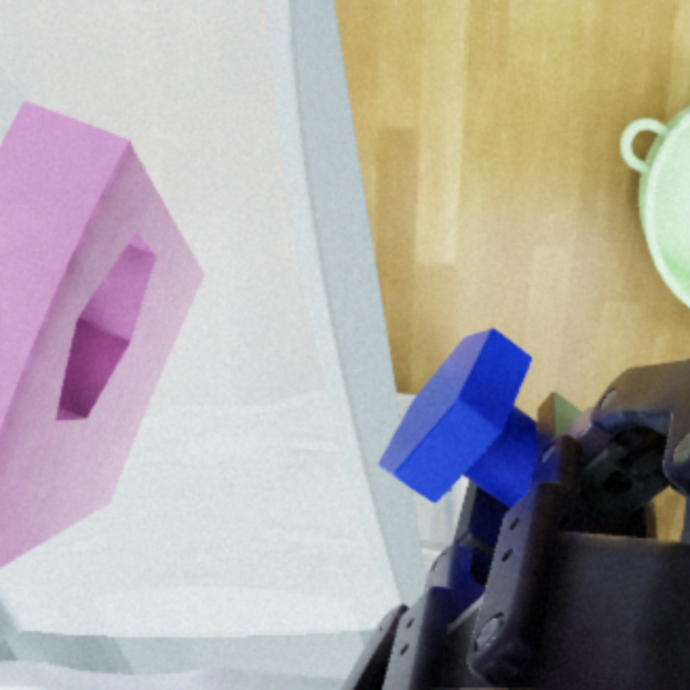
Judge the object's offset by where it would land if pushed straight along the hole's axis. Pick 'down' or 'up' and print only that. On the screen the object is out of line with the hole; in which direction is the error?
up
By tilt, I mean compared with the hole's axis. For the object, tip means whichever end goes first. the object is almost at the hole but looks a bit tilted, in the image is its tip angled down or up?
its tip is angled up.
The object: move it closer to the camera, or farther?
Closer
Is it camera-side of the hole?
No.
